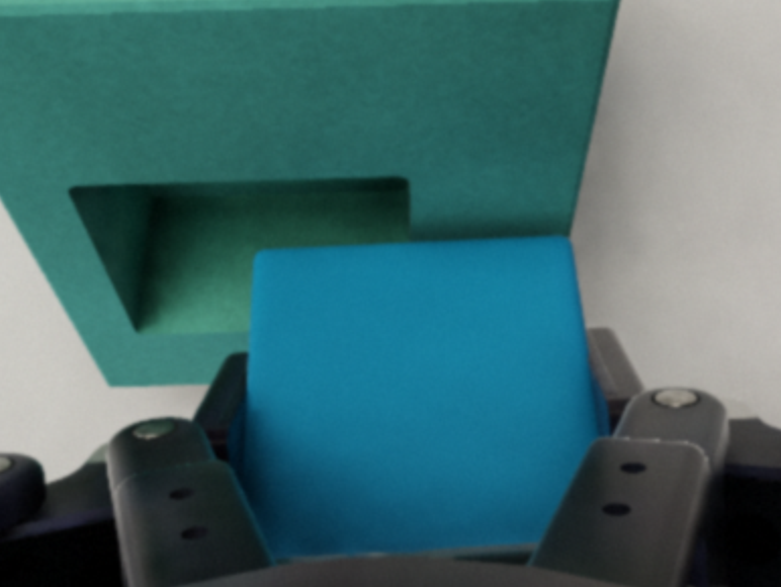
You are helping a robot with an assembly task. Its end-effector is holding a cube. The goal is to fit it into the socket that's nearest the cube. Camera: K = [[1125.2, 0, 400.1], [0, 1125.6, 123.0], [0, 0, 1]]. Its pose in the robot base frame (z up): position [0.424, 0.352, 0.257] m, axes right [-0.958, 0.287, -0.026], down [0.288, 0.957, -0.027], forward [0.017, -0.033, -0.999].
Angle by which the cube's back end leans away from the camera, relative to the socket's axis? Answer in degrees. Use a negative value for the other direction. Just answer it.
-4

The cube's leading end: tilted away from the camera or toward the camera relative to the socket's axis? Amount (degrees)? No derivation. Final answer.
4° away

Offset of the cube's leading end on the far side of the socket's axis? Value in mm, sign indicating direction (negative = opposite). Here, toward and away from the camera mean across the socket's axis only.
11.2

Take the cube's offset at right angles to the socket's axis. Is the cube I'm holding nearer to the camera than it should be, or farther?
It's farther than it should be.

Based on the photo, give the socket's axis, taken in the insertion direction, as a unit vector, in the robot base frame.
[-0.20, -0.81, -0.56]

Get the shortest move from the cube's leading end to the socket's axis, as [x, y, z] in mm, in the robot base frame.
[22.8, -13.6, 11.4]

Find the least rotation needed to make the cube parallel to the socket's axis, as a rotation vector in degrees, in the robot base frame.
[-3, 1, -1]

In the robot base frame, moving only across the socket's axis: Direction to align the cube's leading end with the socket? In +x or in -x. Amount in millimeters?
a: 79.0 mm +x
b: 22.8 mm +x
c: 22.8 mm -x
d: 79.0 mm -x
b

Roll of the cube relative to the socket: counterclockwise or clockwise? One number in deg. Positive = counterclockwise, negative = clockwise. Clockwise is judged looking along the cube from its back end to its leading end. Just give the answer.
1

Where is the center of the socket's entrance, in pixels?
[258, 264]

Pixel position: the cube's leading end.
[415, 317]

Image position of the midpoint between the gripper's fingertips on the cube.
[423, 393]

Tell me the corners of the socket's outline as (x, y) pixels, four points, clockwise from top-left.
[64, 186], [410, 176], [412, 326], [136, 334]

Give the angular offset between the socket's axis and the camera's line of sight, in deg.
62

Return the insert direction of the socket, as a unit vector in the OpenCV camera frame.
[-0.02, -0.81, 0.58]

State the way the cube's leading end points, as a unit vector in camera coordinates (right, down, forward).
[-0.04, -0.78, 0.63]

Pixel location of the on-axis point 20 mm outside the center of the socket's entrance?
[251, 378]

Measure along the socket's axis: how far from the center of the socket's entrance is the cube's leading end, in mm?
4.2 mm

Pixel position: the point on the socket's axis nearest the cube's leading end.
[256, 287]

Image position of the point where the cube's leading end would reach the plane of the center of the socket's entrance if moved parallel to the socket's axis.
[414, 295]

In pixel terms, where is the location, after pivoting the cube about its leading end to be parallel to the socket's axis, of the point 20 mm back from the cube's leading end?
[419, 430]
